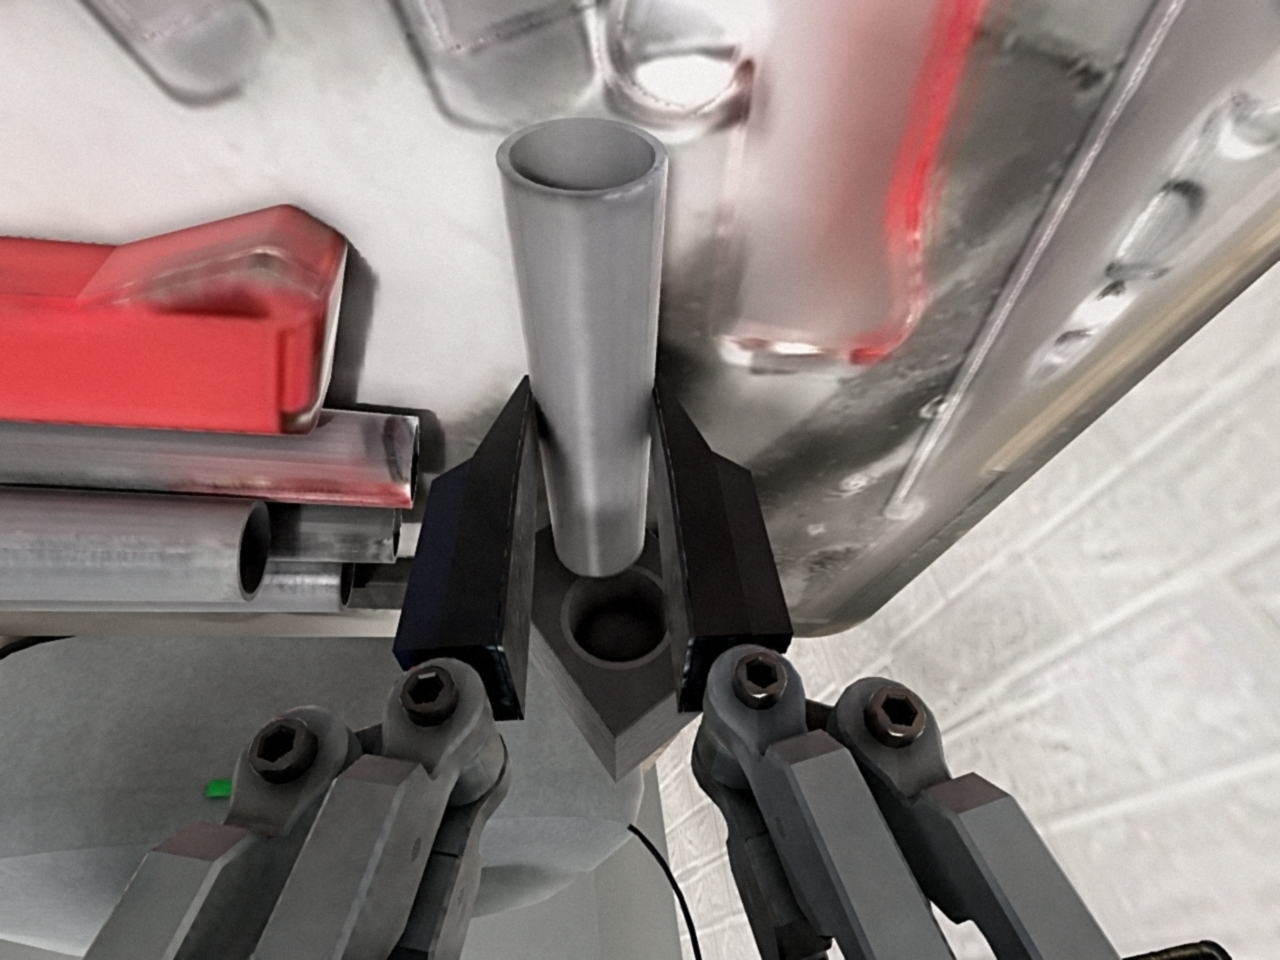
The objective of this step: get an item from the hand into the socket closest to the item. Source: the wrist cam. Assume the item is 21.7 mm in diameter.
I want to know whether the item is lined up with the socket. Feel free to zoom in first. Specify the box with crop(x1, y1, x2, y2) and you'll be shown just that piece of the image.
crop(340, 190, 880, 730)
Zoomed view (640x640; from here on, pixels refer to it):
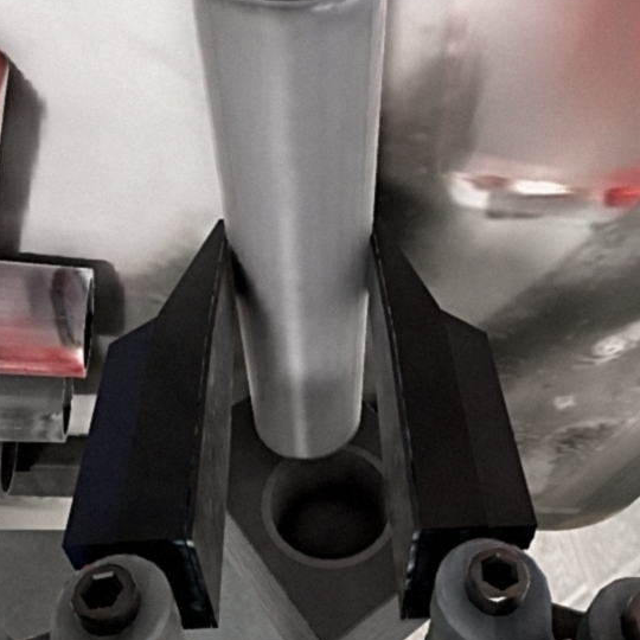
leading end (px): [307, 414]
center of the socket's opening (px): [330, 501]
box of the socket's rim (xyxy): [270, 449, 390, 559]
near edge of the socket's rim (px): [332, 559]
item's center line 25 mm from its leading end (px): [304, 339]
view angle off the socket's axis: 27 deg
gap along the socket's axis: 15.4 mm

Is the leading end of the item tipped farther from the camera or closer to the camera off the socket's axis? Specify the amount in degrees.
1 deg farther

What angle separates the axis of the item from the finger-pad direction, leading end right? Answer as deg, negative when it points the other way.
0

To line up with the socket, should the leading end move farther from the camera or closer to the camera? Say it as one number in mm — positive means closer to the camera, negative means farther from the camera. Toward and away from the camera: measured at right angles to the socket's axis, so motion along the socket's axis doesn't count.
12.1

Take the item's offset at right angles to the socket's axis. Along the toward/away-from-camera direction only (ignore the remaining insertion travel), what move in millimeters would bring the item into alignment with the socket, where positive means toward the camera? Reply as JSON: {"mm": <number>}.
{"mm": 12.1}
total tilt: 1 deg
